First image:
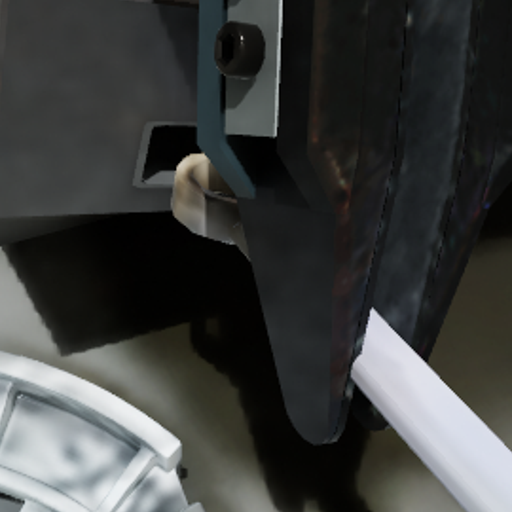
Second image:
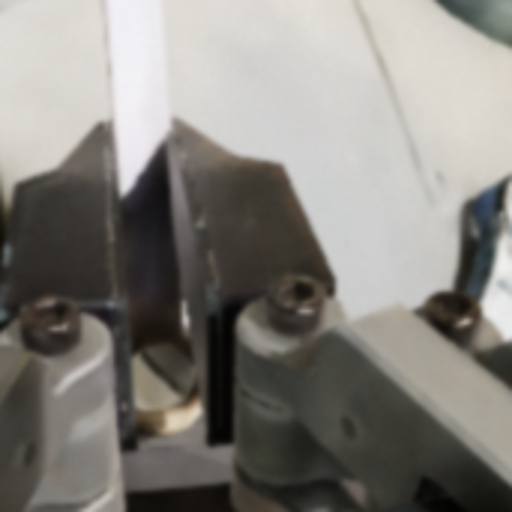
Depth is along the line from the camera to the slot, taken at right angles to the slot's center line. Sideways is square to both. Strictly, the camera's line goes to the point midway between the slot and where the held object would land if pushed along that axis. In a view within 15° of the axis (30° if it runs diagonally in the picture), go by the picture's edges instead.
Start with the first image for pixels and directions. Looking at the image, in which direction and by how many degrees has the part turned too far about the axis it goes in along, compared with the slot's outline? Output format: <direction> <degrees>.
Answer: counterclockwise 3.3
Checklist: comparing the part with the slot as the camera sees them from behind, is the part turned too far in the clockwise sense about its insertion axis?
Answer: No
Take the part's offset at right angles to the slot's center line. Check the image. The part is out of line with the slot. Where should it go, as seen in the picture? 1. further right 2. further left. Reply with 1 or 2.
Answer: 1
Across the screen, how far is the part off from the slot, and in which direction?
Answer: 1.6 mm to the left
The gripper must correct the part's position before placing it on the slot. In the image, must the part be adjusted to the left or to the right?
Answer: To the right
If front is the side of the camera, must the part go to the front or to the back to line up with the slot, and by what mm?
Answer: To the front, 1.1 mm.
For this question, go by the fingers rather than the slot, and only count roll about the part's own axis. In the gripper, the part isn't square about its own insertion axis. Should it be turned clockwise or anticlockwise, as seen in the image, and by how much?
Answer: clockwise, 3.7°
